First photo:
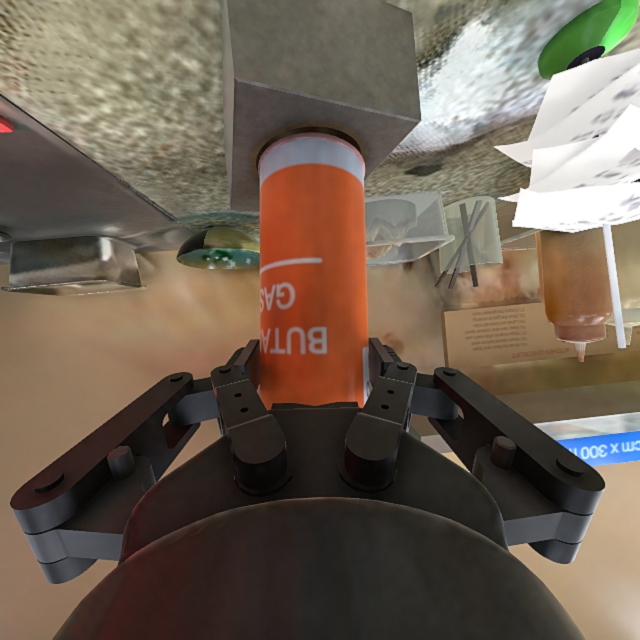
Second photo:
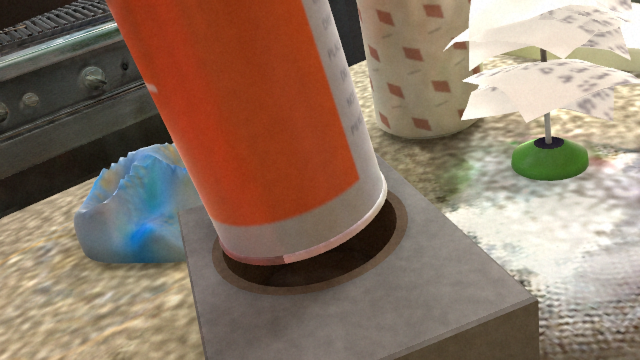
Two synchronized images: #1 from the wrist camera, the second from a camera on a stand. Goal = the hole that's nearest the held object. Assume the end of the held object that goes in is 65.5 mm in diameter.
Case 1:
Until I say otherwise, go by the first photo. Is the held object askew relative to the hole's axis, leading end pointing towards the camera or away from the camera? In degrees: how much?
Away, 4.8 degrees
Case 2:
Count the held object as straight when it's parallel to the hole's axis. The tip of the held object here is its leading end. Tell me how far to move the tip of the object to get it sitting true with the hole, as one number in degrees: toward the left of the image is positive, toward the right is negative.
4.4°
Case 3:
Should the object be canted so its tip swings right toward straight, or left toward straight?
Left
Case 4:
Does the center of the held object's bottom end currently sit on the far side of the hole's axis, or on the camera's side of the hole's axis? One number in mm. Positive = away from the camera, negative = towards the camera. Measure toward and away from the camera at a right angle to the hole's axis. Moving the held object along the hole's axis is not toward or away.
-3
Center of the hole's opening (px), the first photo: x=309, y=166
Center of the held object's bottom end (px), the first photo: x=312, y=173
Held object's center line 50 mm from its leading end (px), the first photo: x=313, y=252
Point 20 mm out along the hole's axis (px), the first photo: x=312, y=197
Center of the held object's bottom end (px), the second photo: x=302, y=210
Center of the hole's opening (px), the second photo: x=308, y=228
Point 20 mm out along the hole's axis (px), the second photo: x=297, y=183
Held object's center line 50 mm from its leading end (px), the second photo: x=255, y=88
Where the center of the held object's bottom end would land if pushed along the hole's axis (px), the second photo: x=306, y=224
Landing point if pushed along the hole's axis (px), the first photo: x=311, y=163
